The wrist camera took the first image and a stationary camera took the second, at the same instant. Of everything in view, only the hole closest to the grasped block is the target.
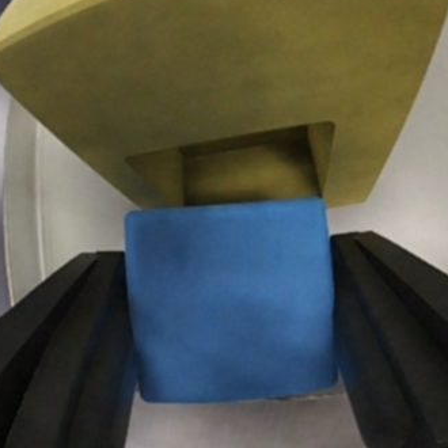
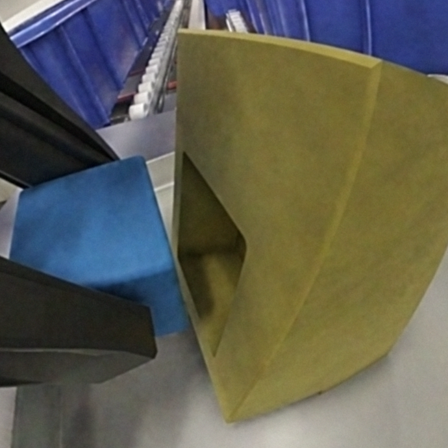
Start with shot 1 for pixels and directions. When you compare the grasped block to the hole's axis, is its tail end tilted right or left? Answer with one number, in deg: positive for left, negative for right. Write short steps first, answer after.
Leading end at [224, 215]
30 mm back along its center line: [234, 342]
If it were straight, that would be at [235, 347]
The difference has a component of 0.9 px left
At about 4.58 px/mm, that's 0.9 / 4.58 = 0.2 mm
Its tail end leans asin(0.2 / 30) = 0° that way
So: 0

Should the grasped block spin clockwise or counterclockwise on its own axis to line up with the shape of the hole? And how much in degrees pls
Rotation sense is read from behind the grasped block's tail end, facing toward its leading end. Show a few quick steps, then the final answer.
Across its leading end, its midline runs from [145, 220] to [302, 208]
Matched to the hole, that would run from [150, 221] to [305, 206]
So it's rolled about 11° clockwise
So: counterclockwise, 11 degrees

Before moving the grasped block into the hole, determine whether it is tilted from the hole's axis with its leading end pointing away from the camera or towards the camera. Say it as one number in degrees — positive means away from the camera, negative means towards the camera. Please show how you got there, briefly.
If it were straight, the grasped block would be seen about 70° from end-on
It's seen about 83° from end-on
Its tail end leans 83 - 70 = 13° away from the camera, so its leading end points towards the camera
So: -13

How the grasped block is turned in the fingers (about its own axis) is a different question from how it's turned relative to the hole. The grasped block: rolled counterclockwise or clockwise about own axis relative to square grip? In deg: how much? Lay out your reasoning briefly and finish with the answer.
Across its leading end, its midline runs from [145, 220] to [302, 208]
Square in the fingers, that would run from [146, 220] to [303, 208]
So it's rolled about 1° clockwise
So: clockwise, 1 degree

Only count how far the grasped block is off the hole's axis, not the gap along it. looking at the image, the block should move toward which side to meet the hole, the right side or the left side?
the right side
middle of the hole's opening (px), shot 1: [241, 183]
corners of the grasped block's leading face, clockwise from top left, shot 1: [121, 209], [326, 194], [288, 217], [160, 226]
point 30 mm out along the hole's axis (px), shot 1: [254, 310]
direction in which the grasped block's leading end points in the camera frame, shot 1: [-0.08, -0.97, 0.24]
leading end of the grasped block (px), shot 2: [168, 243]
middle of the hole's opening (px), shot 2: [200, 252]
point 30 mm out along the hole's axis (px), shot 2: [84, 266]
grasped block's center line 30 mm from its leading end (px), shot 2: [63, 270]
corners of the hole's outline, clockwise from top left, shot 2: [182, 148], [248, 243], [214, 360], [176, 256]
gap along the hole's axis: 7.6 mm
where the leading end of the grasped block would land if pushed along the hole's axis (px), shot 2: [195, 240]
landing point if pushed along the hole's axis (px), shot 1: [222, 185]
